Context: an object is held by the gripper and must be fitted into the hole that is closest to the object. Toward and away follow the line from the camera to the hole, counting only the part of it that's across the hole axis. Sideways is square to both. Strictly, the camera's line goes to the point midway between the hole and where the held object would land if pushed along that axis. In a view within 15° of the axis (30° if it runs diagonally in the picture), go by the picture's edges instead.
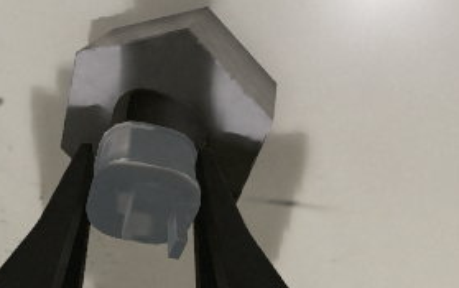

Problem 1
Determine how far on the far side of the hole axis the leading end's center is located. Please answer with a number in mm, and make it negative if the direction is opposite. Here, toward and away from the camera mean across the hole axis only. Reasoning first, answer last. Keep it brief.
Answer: Leading end at (144, 163), hole at (155, 136)
Gap along the axis ≈ 11.7 mm
Pushed straight in, it lands at (154, 146)
Its miss has a component of 8.6 px farther from the camera
Scale that way ≈ 2.48 px/mm
Offset = 8.6 / 2.48 = 3.5 mm
Answer: 3.5
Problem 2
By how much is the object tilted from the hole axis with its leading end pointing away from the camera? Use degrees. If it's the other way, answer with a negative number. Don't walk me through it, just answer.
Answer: -1
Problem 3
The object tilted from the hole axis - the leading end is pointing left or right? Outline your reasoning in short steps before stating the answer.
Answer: Leading end at (144, 163)
30 mm back along its center line: (141, 235)
If it were straight, that would be at (111, 219)
The difference has a component of 34.3 px right
At about 3.8 px/mm, that's 34.3 / 3.8 = 9.0 mm
Its rear end leans asin(9.0 / 30) = 17° that way, so its leading end points left
Answer: Left
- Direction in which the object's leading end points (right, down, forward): [0.04, -0.57, 0.82]
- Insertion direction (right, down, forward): [0.31, -0.43, 0.85]
